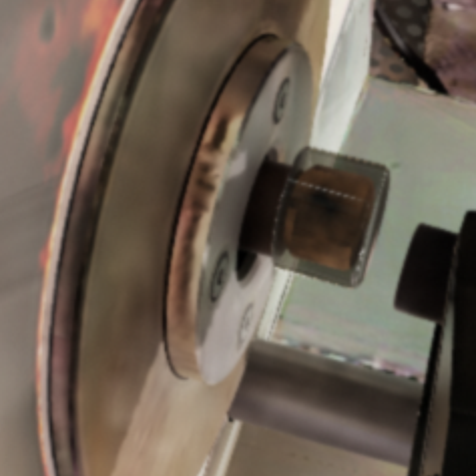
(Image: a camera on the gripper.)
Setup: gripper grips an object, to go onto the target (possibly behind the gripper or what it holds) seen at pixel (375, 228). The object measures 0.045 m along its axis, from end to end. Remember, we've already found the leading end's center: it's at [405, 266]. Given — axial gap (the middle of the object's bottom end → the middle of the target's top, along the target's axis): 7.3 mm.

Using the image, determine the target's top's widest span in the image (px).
126 px

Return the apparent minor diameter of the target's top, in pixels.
11 px

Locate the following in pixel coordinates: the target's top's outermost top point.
[391, 167]

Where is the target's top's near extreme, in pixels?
[370, 226]

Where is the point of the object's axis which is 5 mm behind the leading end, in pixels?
[430, 273]

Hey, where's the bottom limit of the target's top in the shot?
[359, 290]

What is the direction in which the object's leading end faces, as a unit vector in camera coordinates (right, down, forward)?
[-0.96, -0.29, 0.04]

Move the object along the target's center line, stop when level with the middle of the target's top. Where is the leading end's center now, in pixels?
[369, 256]

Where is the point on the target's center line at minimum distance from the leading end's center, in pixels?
[412, 238]

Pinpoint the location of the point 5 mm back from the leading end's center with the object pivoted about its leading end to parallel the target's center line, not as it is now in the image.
[430, 272]

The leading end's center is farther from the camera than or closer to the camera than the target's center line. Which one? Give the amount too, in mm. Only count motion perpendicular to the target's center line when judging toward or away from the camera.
Unclear from this view: probably between 8.0 mm closer and 11.0 mm farther. I'd look again from closer, or from another side.

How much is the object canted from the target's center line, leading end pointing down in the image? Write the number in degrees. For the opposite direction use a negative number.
-2

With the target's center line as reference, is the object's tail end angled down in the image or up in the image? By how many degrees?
Down, 2°

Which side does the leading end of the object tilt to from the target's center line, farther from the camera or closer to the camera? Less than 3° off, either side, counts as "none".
none
